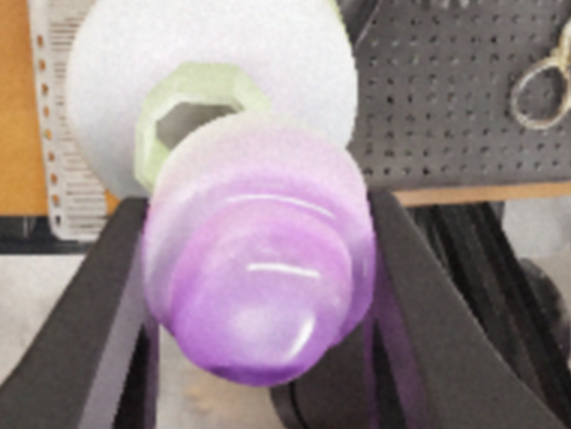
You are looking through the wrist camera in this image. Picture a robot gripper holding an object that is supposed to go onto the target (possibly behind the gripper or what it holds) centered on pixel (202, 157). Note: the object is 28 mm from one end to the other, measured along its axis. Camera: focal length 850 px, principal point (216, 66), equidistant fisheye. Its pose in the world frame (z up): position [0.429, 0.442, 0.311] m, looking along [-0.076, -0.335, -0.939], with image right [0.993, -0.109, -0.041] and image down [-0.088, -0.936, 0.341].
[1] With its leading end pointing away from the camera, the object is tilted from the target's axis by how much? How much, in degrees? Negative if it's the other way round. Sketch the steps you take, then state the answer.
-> If it were straight, the object would be seen about 29° from end-on
It's seen about 29° from end-on
Its tail end leans 29 - 29 = 0°
Final answer: 0
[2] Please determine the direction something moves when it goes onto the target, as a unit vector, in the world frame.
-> [0.00, 0.00, -1.00]
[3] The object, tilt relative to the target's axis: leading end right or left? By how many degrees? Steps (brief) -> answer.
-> Leading end at (260, 205)
20 mm back along its center line: (257, 292)
If it were straight, that would be at (260, 293)
The difference has a component of 3.2 px left
At about 9.15 px/mm, that's 3.2 / 9.15 = 0.3 mm
Its tail end leans asin(0.3 / 20) = 1° that way, so its leading end points right
Final answer: Right, 1 degree
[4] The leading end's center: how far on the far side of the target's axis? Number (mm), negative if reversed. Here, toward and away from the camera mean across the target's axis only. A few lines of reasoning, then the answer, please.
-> Leading end at (260, 205), target at (202, 157)
Gap along the axis ≈ 20.3 mm
Pushed straight on, it lands at (259, 139)
Its miss has a component of 21.4 px closer to the camera
Scale that way ≈ 5.9 px/mm
Offset = 21.4 / 5.9 = 3.6 mm
Final answer: -3.6
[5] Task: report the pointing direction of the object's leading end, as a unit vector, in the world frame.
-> [0.02, -0.01, -1.00]
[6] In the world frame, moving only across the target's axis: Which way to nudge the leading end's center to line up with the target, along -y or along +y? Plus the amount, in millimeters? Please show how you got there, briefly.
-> Move right ≈ -8.5 mm, along [0.99, -0.16, 0.00]
Move farther from the camera ≈ 3.6 mm, along [-0.16, -0.99, 0.00]
y: -8.5 × -0.16 + 3.6 × -0.99 = -2.2 mm
Final answer: -y, 2.2 mm
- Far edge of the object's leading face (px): (252, 291)
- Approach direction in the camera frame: [0.04, -0.34, 0.94]
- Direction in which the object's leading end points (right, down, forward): [0.06, -0.33, 0.94]
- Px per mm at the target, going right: 6.5
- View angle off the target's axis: 26 degrees
